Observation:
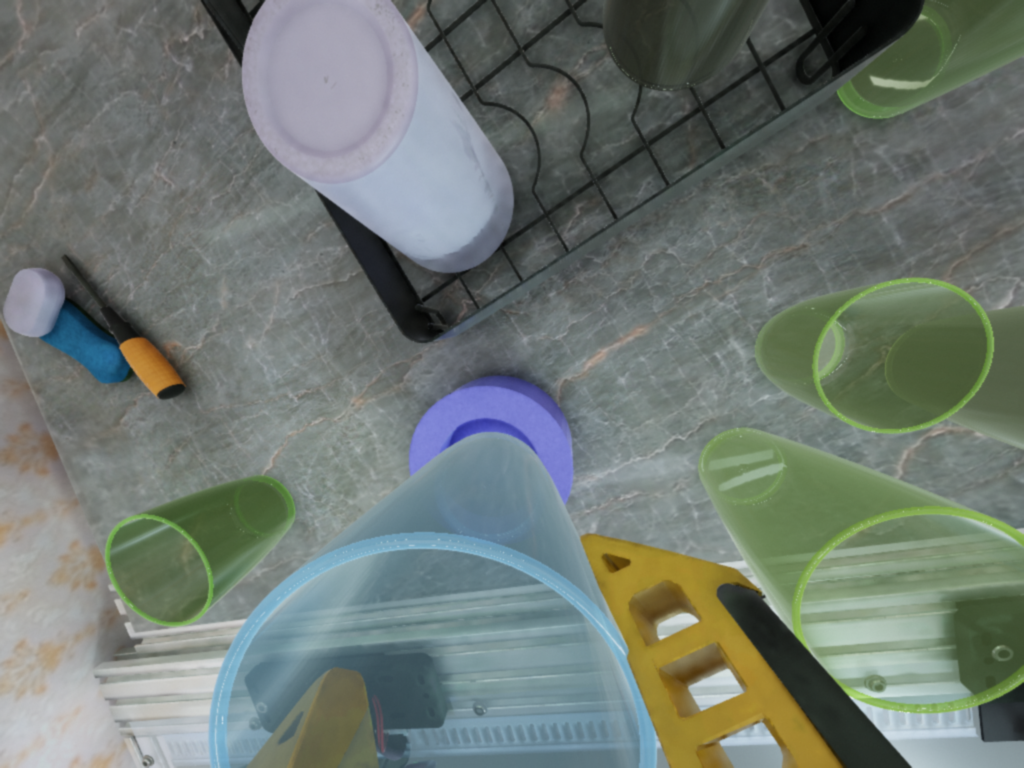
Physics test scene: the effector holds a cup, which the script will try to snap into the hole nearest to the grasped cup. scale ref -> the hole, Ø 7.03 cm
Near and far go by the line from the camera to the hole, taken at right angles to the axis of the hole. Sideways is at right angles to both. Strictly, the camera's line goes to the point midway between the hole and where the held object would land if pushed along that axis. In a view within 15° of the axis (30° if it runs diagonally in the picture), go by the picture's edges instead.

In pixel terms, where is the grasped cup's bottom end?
(491, 487)
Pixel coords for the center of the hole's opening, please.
(488, 468)
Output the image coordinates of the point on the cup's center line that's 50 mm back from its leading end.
(481, 527)
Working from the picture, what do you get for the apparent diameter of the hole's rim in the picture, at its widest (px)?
104 px
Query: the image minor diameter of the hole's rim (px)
96 px
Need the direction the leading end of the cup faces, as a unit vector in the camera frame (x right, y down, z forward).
[0.02, -0.07, 1.00]
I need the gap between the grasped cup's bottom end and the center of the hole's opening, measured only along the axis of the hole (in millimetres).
38.3 mm
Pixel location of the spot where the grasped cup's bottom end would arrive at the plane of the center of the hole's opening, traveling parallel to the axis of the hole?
(502, 461)
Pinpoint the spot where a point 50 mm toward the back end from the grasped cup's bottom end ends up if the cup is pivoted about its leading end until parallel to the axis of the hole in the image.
(468, 538)
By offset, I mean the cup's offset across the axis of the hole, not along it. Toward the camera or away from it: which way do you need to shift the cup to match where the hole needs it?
Away
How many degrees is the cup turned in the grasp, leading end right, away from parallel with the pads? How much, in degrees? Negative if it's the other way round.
-2
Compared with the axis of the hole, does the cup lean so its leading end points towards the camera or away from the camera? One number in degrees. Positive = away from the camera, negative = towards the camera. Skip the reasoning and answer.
+8
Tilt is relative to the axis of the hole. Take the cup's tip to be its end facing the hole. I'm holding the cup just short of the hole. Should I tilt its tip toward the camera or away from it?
Toward the camera.
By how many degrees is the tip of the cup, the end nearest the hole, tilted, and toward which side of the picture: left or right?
4° to the left
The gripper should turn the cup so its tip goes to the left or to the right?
So the tip goes to the right.
